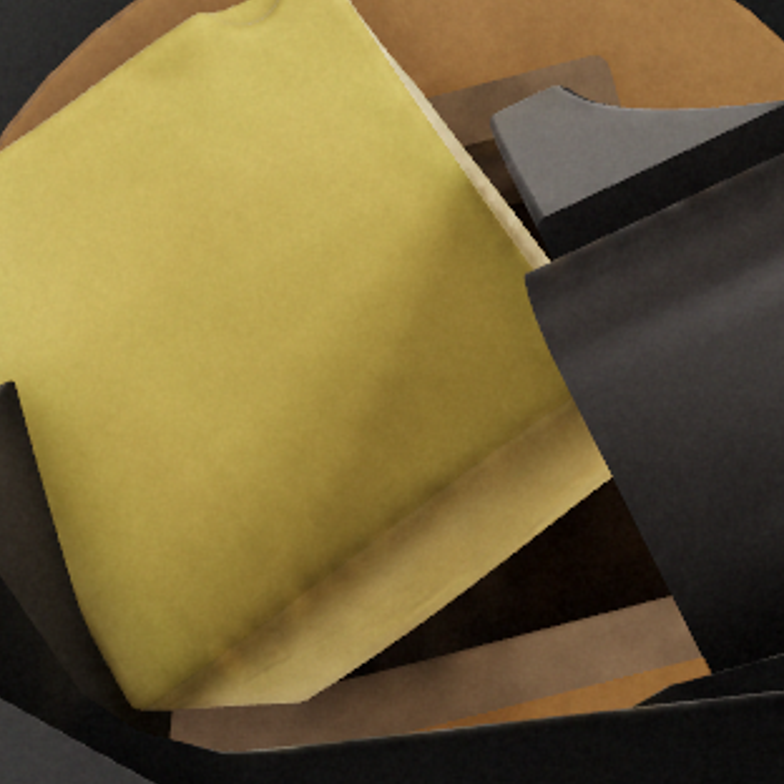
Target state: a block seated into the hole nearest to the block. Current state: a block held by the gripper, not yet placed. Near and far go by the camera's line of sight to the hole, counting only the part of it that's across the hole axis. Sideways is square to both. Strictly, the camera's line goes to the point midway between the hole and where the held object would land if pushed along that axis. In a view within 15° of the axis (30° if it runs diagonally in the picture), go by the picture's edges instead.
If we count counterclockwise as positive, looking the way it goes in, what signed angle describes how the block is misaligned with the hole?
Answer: 21.9°
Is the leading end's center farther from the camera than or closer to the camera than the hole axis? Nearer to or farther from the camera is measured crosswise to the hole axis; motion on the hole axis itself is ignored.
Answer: Farther
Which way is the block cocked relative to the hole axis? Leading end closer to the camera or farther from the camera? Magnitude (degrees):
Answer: 0.4 degrees farther
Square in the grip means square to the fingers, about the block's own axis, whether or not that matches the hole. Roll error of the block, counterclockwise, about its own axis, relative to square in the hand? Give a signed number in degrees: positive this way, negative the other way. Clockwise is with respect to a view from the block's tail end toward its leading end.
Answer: 11.5
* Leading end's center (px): (360, 383)
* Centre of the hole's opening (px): (391, 406)
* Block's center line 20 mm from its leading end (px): (286, 344)
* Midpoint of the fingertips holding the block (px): (308, 382)
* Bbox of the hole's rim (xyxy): [123, 110, 688, 712]
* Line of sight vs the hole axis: 15.6 degrees
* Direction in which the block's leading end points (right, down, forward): [0.22, 0.25, 0.94]
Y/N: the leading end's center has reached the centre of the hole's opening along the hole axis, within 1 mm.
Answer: Yes
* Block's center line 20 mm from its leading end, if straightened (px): (284, 343)
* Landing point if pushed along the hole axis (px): (362, 384)
